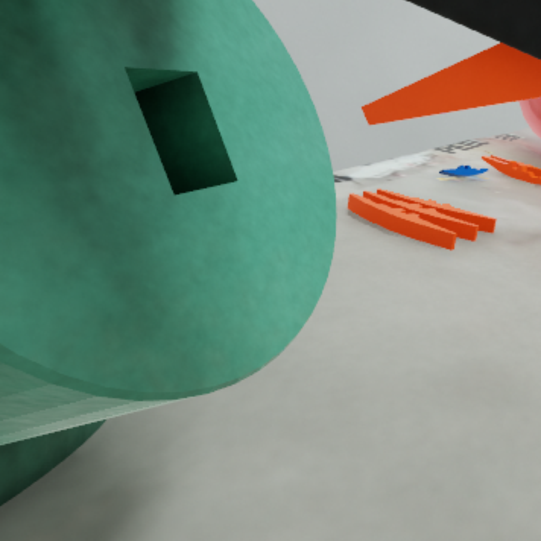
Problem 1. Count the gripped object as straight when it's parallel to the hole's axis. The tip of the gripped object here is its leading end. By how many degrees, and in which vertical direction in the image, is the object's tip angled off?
6.4° down

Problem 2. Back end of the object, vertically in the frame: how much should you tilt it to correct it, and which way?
6.4°, down

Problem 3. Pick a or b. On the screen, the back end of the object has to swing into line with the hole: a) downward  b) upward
a

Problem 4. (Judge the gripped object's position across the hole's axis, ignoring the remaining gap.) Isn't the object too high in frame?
No

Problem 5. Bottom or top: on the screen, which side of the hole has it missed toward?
bottom

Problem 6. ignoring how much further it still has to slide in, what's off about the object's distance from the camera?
it's too close
